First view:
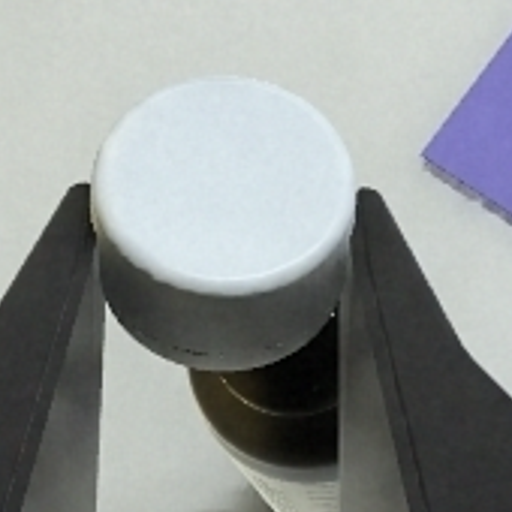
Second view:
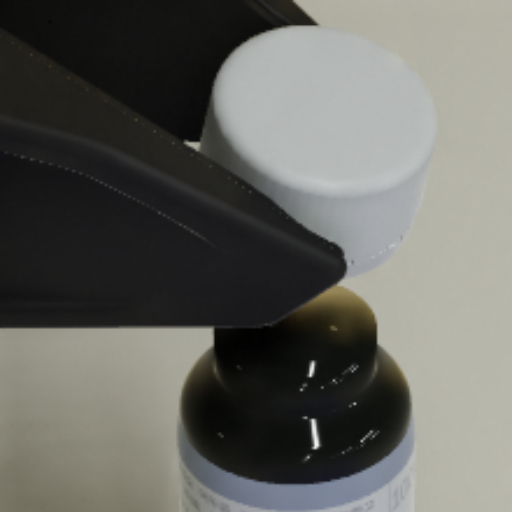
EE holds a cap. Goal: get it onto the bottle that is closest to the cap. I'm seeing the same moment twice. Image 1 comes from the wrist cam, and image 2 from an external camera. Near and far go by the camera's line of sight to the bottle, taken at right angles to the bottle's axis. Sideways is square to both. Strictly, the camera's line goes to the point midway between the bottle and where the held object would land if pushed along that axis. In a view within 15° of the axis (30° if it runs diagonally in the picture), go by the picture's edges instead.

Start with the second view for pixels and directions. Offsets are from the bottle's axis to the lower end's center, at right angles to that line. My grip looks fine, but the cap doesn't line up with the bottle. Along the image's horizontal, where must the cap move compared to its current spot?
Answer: To the left of it.

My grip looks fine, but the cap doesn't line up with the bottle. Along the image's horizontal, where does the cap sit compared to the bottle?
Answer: To the right of it.

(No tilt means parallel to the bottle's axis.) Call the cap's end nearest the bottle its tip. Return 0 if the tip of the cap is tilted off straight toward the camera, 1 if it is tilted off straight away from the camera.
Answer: 1

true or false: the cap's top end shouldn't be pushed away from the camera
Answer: false

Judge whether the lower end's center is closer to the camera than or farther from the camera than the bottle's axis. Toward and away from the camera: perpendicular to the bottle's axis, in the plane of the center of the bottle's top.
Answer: farther

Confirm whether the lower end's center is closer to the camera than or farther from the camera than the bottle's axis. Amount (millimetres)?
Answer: 3.2 mm farther

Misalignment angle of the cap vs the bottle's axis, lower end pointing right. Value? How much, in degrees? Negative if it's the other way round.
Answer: -10

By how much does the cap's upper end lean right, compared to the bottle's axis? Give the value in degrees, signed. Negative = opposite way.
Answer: 10

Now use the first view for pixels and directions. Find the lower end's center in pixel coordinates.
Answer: [221, 264]

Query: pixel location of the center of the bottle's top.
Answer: [287, 317]

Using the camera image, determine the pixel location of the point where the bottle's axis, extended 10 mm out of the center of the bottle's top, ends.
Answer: [266, 282]

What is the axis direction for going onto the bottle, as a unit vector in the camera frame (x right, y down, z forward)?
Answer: [0.24, 0.36, 0.90]

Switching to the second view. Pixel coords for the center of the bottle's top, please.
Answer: [295, 325]

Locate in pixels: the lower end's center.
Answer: [305, 197]

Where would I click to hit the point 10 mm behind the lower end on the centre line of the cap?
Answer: [322, 128]

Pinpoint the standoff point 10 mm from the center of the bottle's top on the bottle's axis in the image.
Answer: [293, 243]

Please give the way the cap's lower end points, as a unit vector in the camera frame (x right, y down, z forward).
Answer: [-0.28, 0.59, 0.76]

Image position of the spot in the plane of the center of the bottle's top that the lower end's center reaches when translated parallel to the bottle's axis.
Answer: [306, 306]

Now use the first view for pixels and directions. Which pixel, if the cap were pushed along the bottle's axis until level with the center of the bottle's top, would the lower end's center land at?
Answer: [251, 312]

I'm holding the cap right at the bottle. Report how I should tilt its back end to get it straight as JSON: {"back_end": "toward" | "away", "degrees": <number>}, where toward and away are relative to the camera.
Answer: {"back_end": "toward", "degrees": 4}

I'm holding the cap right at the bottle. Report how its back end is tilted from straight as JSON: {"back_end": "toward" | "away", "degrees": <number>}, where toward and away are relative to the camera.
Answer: {"back_end": "away", "degrees": 4}

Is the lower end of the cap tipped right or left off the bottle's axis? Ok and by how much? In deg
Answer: 16° left

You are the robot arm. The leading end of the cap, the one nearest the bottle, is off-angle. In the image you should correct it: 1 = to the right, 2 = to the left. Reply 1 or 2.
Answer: 1

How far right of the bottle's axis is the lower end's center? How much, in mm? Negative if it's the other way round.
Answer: -2.5

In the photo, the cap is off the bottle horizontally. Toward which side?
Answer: The left side

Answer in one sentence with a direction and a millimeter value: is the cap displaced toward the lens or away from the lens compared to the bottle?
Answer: It is displaced 2.2 mm away from the lens.

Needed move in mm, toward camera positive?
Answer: 2.2 mm
